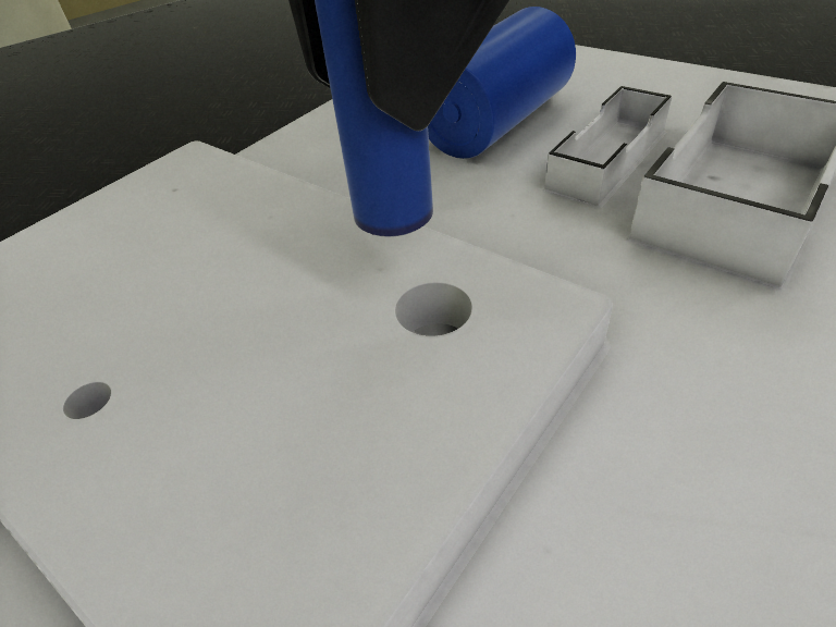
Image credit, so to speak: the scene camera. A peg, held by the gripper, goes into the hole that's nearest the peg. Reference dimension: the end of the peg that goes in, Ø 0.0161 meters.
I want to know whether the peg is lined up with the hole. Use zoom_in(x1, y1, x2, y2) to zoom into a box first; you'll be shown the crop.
zoom_in(260, 30, 560, 330)
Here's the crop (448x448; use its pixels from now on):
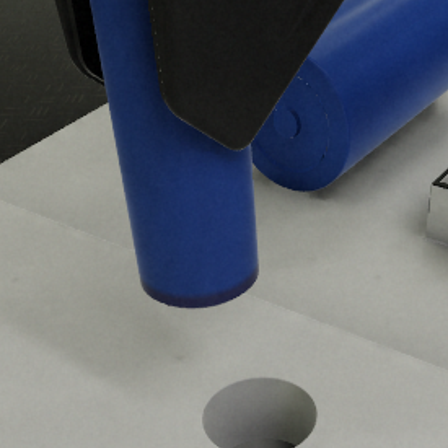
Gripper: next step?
Shift the peg 6.2 mm right and 5.3 mm toward the camera. Then push it straight in.
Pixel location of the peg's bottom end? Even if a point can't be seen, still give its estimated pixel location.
(199, 275)
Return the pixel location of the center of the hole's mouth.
(259, 414)
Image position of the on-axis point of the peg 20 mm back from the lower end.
(182, 132)
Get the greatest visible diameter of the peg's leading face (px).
119 px
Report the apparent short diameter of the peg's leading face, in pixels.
66 px
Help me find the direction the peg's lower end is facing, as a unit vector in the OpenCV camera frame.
[0.07, 0.73, 0.68]
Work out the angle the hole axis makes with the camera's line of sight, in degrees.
46°
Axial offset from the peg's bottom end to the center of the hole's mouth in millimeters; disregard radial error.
21.8 mm
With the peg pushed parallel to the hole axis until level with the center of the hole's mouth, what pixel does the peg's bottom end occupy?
(215, 395)
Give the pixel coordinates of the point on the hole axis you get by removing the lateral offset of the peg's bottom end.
(249, 293)
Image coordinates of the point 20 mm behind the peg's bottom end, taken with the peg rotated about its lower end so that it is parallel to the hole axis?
(181, 134)
